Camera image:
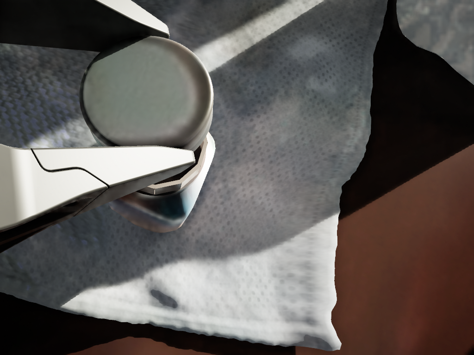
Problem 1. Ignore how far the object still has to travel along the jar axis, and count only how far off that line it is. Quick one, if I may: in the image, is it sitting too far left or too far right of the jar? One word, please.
left
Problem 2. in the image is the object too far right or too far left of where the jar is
too far left
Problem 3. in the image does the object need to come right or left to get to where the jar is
right
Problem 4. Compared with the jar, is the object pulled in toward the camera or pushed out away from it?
Pushed out
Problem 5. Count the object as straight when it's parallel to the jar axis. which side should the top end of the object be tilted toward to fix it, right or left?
right
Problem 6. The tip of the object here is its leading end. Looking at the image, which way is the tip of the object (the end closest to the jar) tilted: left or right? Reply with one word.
right
